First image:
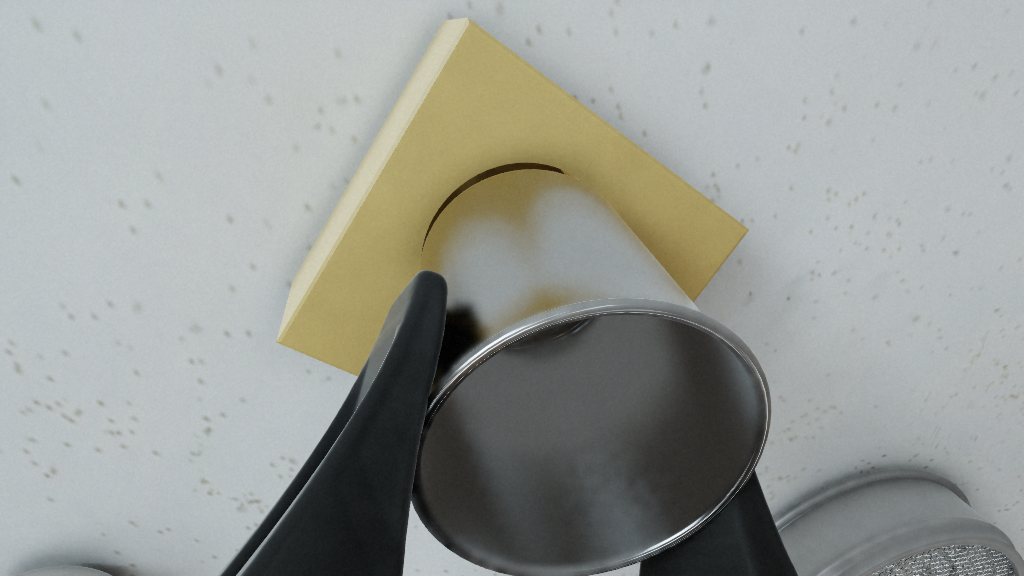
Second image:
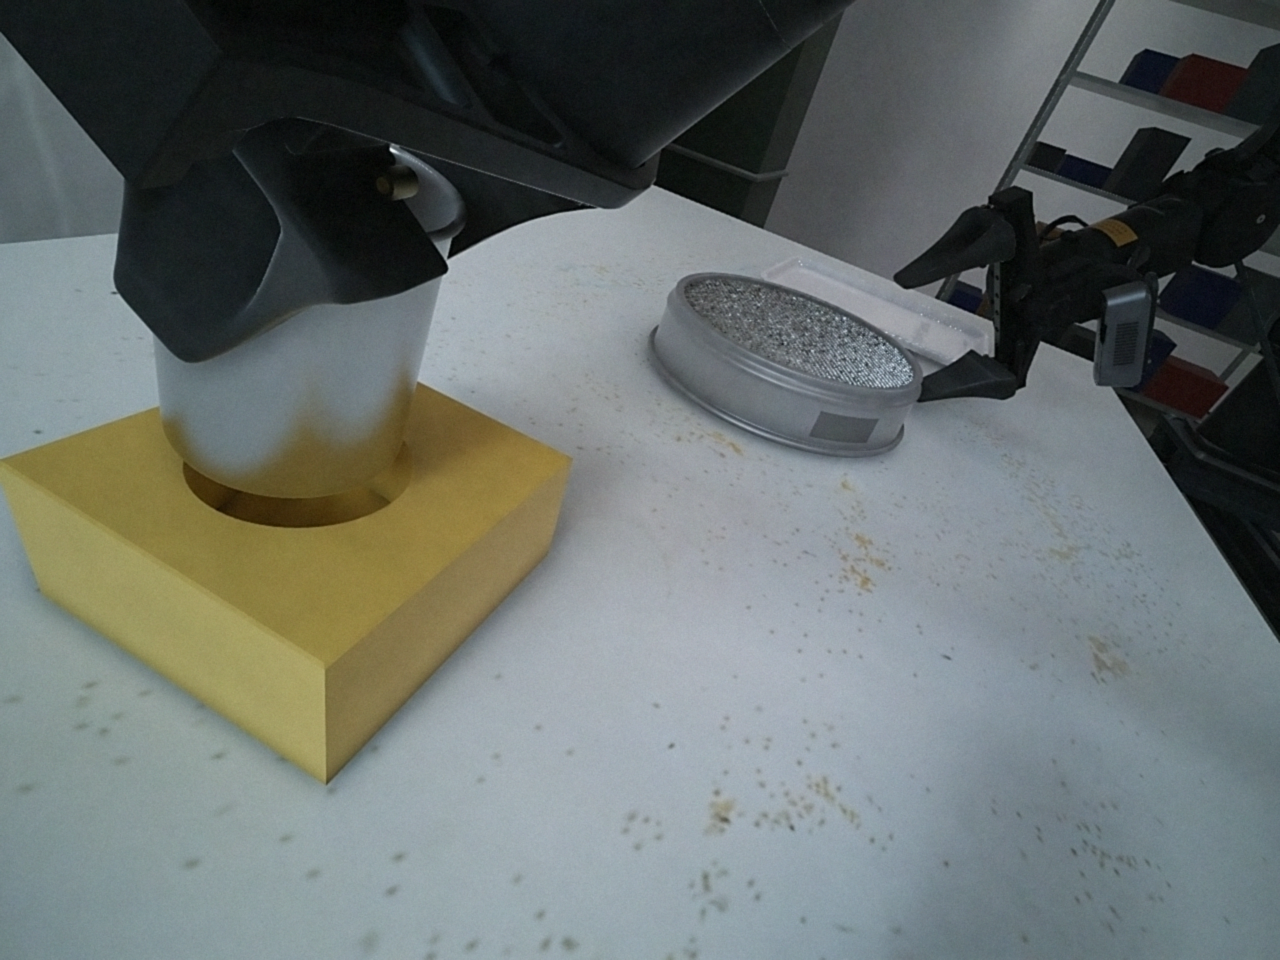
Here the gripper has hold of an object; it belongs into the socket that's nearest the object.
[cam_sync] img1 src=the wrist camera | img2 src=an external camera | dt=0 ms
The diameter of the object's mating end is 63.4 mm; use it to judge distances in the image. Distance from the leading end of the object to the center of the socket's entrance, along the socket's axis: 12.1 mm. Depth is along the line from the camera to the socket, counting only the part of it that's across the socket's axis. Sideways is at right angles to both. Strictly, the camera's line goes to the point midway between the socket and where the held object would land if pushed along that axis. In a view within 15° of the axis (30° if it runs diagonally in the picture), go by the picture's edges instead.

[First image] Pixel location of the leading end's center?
[523, 265]
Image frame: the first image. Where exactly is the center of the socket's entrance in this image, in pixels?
[520, 261]
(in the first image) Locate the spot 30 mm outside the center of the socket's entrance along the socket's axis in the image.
[546, 299]
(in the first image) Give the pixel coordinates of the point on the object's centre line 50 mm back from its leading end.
[559, 364]
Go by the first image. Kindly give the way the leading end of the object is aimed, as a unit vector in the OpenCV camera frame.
[-0.15, -0.49, 0.86]
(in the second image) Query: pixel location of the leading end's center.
[291, 430]
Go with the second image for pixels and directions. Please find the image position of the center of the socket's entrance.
[307, 460]
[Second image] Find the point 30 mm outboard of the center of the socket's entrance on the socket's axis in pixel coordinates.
[304, 376]
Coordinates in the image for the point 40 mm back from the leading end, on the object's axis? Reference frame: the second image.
[301, 314]
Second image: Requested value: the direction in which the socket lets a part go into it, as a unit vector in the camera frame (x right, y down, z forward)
[-0.27, 0.79, 0.55]
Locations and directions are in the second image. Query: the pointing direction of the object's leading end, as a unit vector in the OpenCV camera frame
[-0.38, 0.72, 0.58]
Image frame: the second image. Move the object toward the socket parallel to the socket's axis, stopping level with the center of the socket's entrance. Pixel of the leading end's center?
[293, 462]
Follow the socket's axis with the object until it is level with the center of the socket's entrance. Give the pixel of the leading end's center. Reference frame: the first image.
[514, 251]
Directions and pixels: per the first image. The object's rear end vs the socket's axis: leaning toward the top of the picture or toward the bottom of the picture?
Down
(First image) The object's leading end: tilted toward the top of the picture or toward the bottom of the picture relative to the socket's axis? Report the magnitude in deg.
Up, 6.2 degrees
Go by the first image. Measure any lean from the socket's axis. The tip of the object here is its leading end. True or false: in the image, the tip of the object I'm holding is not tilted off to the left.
True
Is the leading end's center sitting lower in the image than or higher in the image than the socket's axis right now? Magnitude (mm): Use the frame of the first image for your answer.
Higher, 3.6 mm
